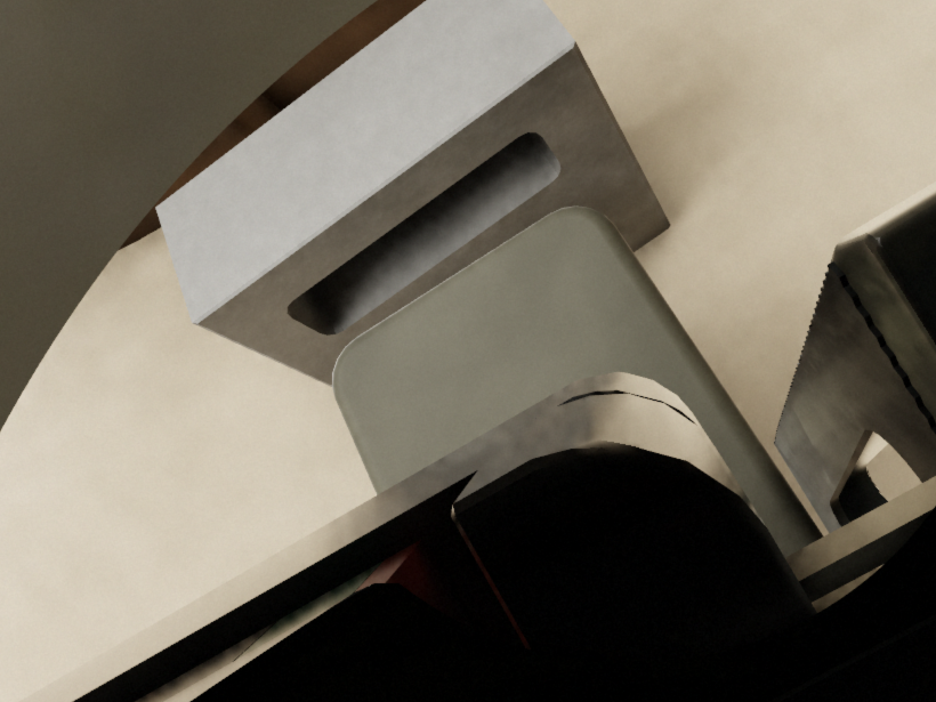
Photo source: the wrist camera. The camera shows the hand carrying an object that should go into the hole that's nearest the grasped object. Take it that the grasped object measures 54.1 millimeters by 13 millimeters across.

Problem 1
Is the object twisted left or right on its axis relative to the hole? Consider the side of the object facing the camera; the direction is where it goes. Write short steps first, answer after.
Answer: Across its leading end, its midline runs from [346, 357] to [578, 209]
Matched to the hole, that would run from [351, 359] to [576, 206]
So it's rolled about 4° right
=> right
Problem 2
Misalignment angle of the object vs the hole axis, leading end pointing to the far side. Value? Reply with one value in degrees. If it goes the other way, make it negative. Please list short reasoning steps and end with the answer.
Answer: If it were straight, the object would be seen about 56° from end-on
It's seen about 62° from end-on
Its back end leans 62 - 56 = 6° to the far side, so its leading end points to the near side
=> -6
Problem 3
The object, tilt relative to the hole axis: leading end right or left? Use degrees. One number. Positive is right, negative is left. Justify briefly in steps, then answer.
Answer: Leading end at [461, 284]
20 mm back along its center line: [513, 381]
If it were straight, that would be at [511, 377]
The difference has a component of 0.3 px right
At about 6.26 px/mm, that's 0.3 / 6.26 = 0.0 mm
Its back end leans asin(0.0 / 20) = 0° that way
=> 0
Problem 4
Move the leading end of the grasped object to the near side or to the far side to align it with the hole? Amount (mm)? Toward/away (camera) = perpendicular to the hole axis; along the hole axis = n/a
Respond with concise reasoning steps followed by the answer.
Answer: Leading end at [461, 284], hole at [425, 239]
Gap along the axis ≈ 17.4 mm
Pushed straight in, it lands at [422, 214]
Its miss has a component of 24.0 px to the near side
Scale that way ≈ 3.38 px/mm
Offset = 24.0 / 3.38 = 7.1 mm
=> far side, 7.1 mm
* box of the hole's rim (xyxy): [287, 137, 559, 333]
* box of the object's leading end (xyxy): [336, 200, 581, 362]
